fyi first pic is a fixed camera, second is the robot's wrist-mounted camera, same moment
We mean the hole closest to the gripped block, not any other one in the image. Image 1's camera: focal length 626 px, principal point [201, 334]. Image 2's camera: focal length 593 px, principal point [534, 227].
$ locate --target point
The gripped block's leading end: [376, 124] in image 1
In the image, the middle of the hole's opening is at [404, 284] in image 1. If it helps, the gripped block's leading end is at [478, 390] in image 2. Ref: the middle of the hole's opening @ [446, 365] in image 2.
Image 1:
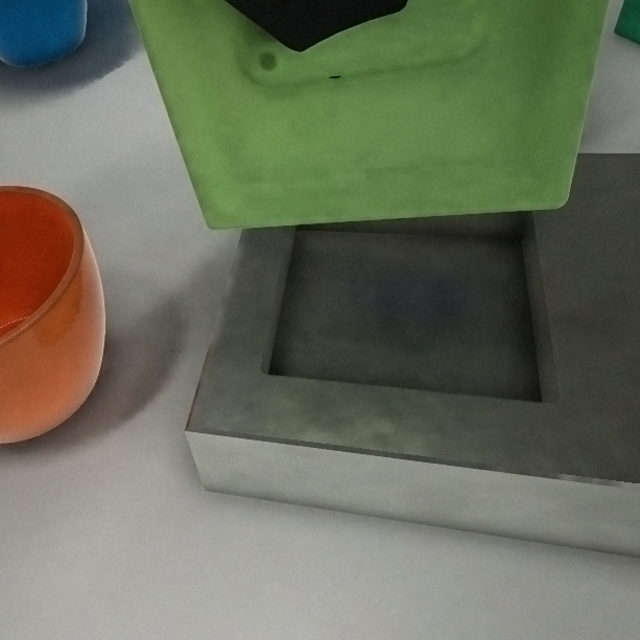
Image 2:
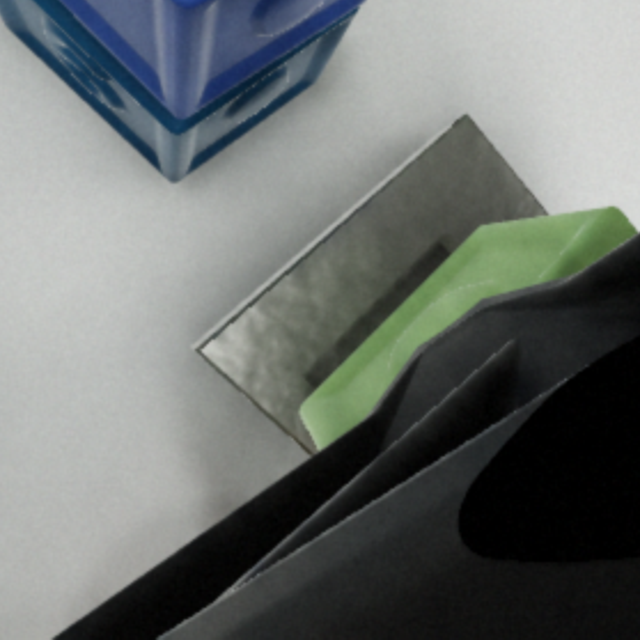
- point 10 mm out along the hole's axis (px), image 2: [461, 367]
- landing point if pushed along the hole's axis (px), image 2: [418, 378]
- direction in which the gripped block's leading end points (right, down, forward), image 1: [0.27, 0.62, 0.74]
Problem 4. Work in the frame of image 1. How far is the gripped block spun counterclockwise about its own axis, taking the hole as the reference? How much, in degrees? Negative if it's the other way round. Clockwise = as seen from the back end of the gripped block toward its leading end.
1
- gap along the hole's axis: 37.4 mm
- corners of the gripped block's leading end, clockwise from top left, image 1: [254, 67], [530, 24], [566, 213], [203, 235]
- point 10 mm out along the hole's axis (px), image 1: [408, 251]
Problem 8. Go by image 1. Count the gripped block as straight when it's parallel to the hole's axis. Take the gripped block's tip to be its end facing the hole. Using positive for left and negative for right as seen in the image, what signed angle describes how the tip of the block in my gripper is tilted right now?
-7°
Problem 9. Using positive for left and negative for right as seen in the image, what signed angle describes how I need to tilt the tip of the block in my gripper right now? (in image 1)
7°
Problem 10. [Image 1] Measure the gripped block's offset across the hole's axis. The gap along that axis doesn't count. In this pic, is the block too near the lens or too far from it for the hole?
Too far
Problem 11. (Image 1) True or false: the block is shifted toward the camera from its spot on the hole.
False
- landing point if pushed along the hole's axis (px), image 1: [367, 270]
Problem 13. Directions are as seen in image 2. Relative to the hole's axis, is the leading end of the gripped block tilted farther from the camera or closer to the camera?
farther
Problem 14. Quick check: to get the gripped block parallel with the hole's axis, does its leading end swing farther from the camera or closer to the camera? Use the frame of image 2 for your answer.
closer
